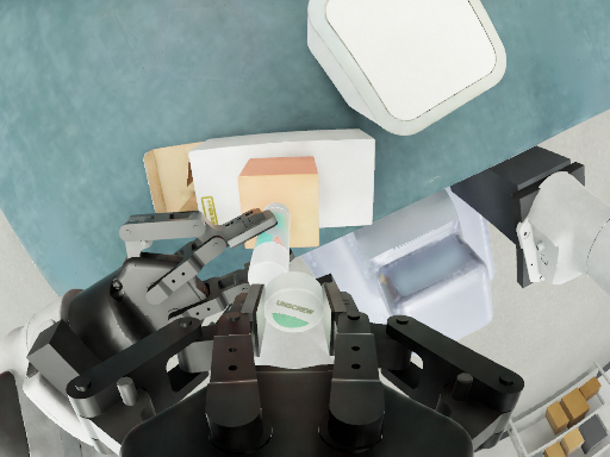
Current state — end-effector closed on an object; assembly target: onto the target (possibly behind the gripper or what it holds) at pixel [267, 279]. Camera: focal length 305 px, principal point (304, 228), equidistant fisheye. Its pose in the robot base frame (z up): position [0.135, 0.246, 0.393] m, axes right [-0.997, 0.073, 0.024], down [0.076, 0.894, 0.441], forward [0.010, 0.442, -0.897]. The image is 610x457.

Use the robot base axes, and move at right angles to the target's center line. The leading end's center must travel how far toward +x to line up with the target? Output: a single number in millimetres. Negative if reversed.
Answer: +15.7
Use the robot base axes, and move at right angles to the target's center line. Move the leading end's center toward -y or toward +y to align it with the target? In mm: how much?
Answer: 1.0 mm +y
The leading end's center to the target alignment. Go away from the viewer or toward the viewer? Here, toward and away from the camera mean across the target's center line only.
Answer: away
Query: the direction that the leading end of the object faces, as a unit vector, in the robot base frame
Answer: [0.01, -0.01, -1.00]
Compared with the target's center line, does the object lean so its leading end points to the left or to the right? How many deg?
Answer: 1° left
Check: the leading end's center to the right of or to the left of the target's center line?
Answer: right
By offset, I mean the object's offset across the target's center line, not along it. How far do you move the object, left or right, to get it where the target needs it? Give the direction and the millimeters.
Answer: 15.3 mm left
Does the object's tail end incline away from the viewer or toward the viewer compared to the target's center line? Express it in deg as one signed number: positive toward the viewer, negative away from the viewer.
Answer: -1
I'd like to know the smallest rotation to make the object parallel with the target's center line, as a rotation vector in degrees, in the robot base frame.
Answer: [1, 1, 0]
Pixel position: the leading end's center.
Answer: (293, 295)
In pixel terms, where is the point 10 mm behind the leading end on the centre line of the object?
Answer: (293, 307)
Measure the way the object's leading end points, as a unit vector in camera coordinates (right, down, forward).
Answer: [-0.04, -0.45, 0.89]
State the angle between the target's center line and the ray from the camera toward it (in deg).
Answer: 36
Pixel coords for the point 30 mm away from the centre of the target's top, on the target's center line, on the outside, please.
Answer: (263, 312)
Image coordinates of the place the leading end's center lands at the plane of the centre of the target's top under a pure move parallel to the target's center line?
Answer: (293, 276)
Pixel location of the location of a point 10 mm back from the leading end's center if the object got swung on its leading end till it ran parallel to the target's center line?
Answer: (293, 307)
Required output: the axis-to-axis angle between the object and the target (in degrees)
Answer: 1
